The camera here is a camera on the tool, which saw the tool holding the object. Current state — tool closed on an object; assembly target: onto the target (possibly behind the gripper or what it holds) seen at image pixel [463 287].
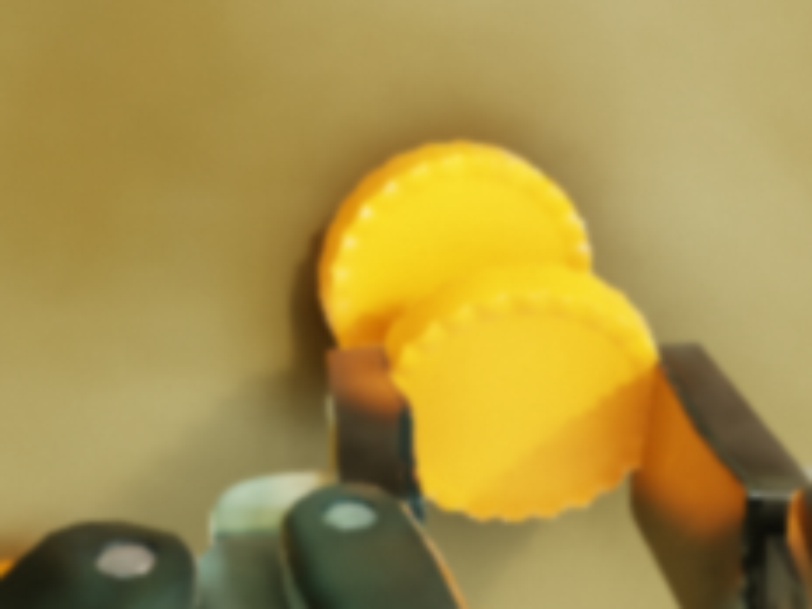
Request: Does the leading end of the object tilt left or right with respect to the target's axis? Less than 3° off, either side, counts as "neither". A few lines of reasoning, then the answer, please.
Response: Leading end at (512, 376)
10 mm back along its center line: (526, 434)
If it were straight, that would be at (542, 413)
The difference has a component of 13.5 px left
At about 8.92 px/mm, that's 13.5 / 8.92 = 1.5 mm
Its tail end leans asin(1.5 / 10) = 9° that way, so its leading end points right
=> right
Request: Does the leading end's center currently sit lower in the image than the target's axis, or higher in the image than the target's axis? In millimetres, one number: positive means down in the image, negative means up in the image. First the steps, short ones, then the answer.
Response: Leading end at (512, 376), target at (463, 287)
Gap along the axis ≈ 8.6 mm
Pushed straight on, it lands at (489, 348)
Its miss has a component of 63.7 px down in the image
Scale that way ≈ 7.92 px/mm
Offset = 63.7 / 7.92 = 8.0 mm
=> +8.0
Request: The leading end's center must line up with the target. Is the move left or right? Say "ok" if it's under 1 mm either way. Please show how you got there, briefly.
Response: Leading end at (512, 376), target at (463, 287)
Gap along the axis ≈ 8.6 mm
Pushed straight on, it lands at (489, 348)
Its miss has a component of 29.2 px right
Scale that way ≈ 8.16 px/mm
Offset = 29.2 / 8.16 = 3.6 mm
=> left
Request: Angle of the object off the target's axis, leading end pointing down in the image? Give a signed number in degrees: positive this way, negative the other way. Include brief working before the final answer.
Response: Leading end at (512, 376)
10 mm back along its center line: (526, 434)
If it were straight, that would be at (542, 413)
The difference has a component of 22.0 px down in the image
At about 8.54 px/mm, that's 22.0 / 8.54 = 2.6 mm
Its tail end leans asin(2.6 / 10) = 15° that way, so its leading end points up in the image
=> -15
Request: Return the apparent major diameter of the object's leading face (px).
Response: 283
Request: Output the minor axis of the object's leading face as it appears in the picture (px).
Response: 220
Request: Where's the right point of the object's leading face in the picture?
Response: (651, 380)
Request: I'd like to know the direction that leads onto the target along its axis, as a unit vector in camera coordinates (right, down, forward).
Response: [-0.17, -0.27, 0.95]
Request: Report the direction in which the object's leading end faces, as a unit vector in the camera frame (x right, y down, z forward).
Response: [-0.01, -0.51, 0.86]
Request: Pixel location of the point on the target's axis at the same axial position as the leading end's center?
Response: (485, 312)
